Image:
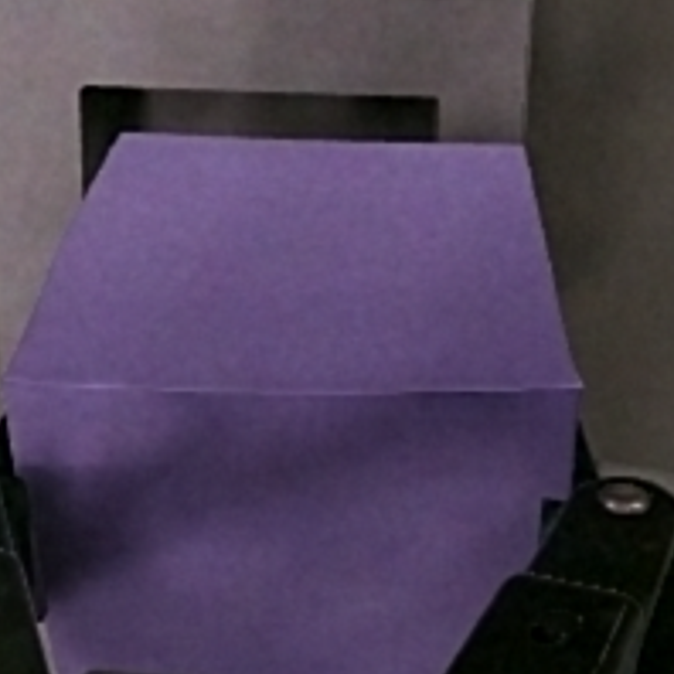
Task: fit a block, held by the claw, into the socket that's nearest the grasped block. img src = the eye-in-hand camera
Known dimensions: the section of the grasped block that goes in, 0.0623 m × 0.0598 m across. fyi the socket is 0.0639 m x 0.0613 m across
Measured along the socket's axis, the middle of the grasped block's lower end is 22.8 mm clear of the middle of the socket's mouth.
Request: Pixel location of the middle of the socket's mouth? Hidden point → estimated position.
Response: x=257, y=257
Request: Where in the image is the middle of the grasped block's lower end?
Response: x=322, y=308
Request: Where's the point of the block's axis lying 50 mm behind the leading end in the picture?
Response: x=296, y=521
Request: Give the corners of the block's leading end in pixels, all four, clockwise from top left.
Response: x=119, y=130, x=531, y=143, x=502, y=458, x=143, y=443
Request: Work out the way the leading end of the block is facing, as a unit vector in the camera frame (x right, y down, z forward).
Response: [0.05, -0.32, 0.95]
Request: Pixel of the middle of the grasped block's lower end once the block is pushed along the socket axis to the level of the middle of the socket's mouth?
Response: x=330, y=254
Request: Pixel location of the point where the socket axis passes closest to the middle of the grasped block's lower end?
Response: x=241, y=311
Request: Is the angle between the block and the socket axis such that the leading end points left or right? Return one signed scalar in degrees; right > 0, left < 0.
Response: -1
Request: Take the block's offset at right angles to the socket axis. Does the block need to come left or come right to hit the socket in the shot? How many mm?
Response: Left, 12.3 mm
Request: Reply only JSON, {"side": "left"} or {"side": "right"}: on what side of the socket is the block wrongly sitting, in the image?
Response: {"side": "right"}
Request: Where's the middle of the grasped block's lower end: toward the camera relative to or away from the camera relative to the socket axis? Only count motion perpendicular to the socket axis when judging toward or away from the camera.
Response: Toward
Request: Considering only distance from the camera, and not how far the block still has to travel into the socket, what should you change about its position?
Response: Move it farther from the camera
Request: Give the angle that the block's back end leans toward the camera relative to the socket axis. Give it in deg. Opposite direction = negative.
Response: -7
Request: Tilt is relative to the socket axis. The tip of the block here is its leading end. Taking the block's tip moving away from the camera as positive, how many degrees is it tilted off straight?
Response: -7°
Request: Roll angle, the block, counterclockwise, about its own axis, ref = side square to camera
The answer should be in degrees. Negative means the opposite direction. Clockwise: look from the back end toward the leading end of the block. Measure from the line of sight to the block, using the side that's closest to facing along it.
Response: 6
